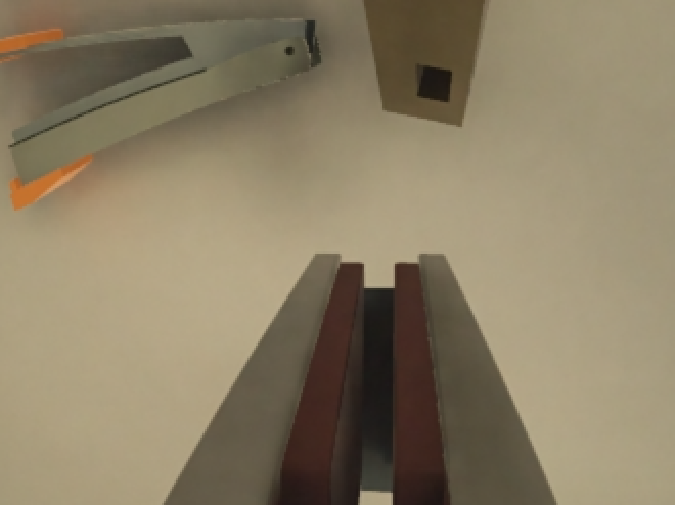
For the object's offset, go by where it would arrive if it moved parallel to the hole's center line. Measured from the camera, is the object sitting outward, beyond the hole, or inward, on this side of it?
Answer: Inward
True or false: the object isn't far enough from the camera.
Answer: True
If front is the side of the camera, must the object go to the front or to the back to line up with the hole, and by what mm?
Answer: To the back, 4.7 mm.
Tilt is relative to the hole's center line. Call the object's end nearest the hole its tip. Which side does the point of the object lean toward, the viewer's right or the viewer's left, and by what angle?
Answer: The viewer's left, 13.1°
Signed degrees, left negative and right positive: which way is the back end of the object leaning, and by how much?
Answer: +13.1°
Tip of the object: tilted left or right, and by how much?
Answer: Left by 13.1°
